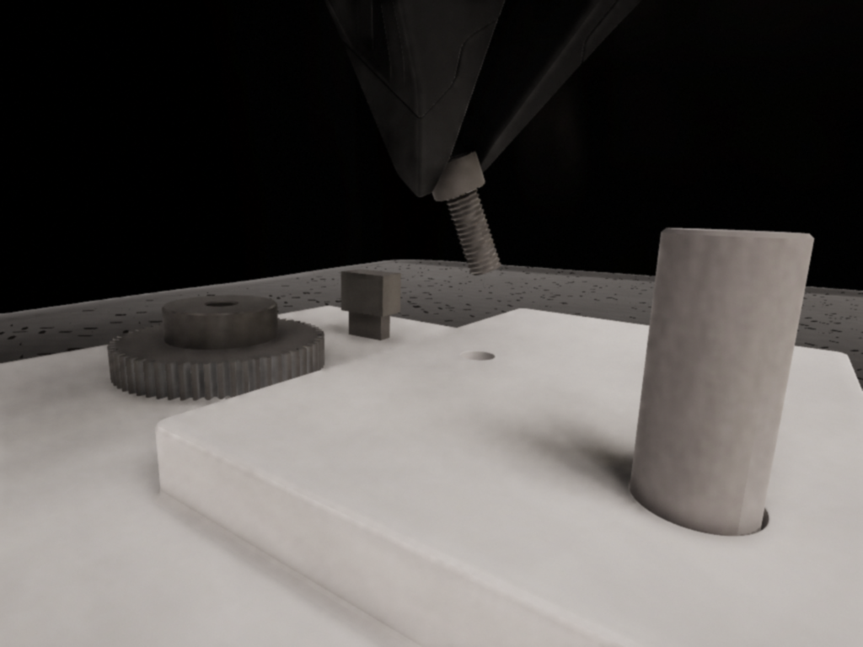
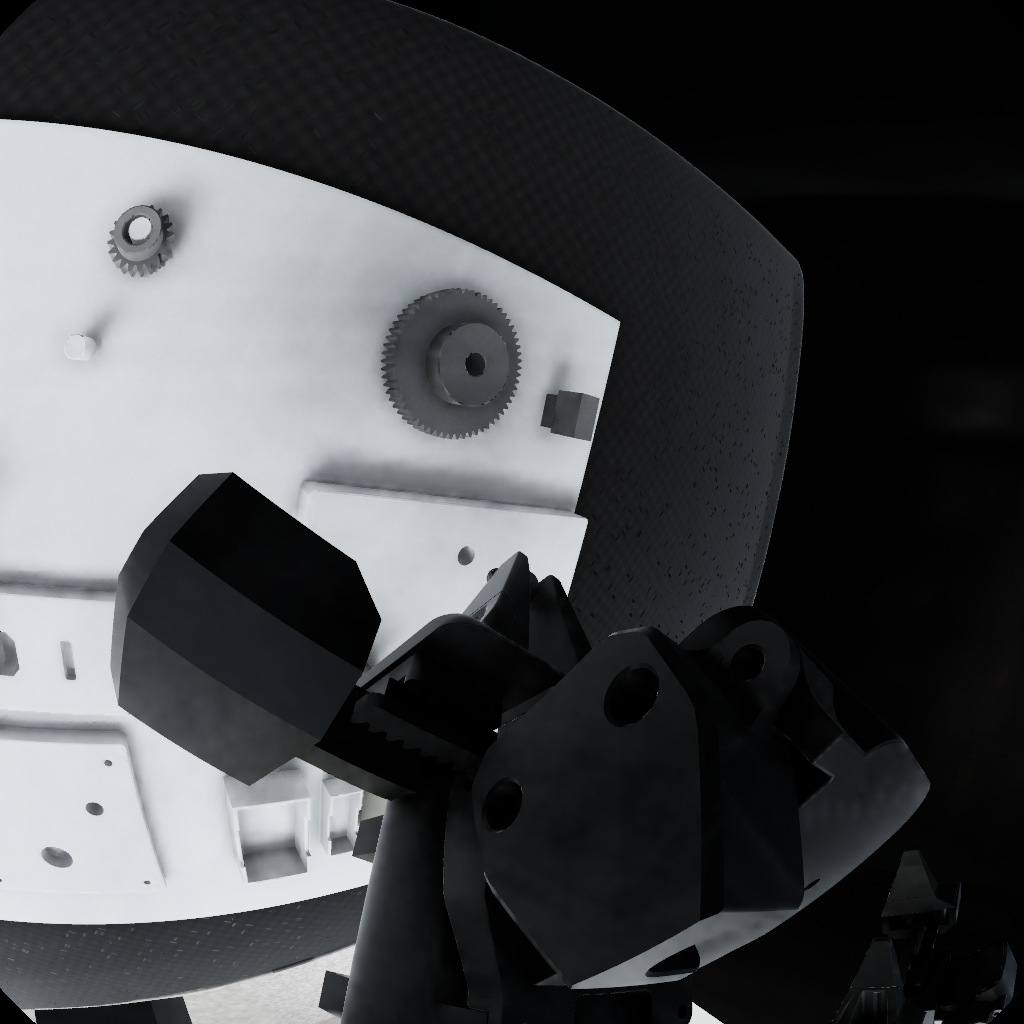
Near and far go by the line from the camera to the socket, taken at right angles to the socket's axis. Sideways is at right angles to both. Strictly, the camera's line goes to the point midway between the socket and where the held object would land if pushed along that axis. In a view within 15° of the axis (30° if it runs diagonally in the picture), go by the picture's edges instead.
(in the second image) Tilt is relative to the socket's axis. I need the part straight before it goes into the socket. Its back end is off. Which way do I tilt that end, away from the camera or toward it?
Away from the camera.
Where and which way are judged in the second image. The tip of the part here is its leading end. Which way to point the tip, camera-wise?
Toward the camera.
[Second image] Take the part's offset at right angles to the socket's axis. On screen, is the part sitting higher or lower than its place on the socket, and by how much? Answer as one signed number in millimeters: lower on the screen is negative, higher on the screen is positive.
-1.6 mm
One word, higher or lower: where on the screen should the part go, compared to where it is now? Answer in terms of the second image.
higher
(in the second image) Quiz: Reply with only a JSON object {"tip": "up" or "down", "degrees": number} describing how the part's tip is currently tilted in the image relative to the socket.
{"tip": "down", "degrees": 4}
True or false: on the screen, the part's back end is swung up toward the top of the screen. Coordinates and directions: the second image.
True
